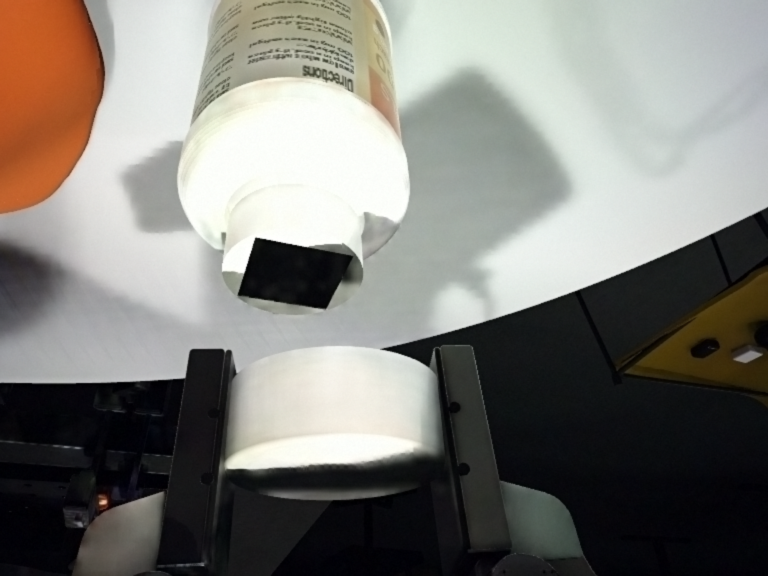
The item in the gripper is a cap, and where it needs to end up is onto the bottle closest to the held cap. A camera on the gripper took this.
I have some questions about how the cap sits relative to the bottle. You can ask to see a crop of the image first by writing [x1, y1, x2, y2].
[200, 100, 610, 510]
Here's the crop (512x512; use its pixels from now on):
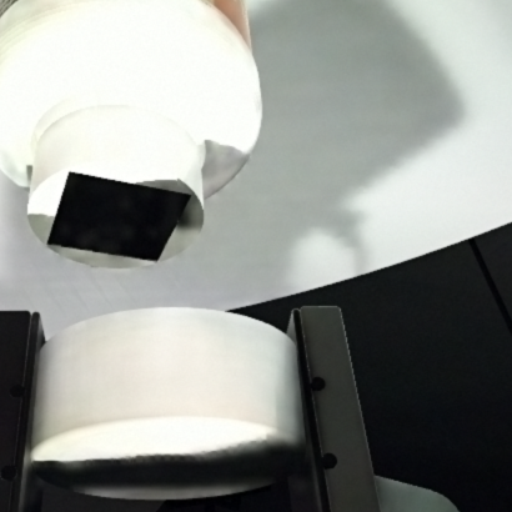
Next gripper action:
Swing the cap's tail end 4° toward the viewer, pivoting on its leading end. Move the cap 8.9 mm to the left and 2.1 mm away from the viewer. Then push it straight on.
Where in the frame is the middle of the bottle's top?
[117, 219]
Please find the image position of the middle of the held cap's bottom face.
[170, 365]
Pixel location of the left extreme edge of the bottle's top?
[26, 218]
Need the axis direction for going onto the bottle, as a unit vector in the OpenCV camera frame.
[-0.06, -0.80, 0.59]
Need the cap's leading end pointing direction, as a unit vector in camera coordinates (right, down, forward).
[-0.04, -0.84, 0.53]
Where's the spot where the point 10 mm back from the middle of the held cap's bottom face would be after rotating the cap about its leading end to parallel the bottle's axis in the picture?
[171, 428]
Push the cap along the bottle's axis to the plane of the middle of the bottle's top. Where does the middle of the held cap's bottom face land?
[167, 212]
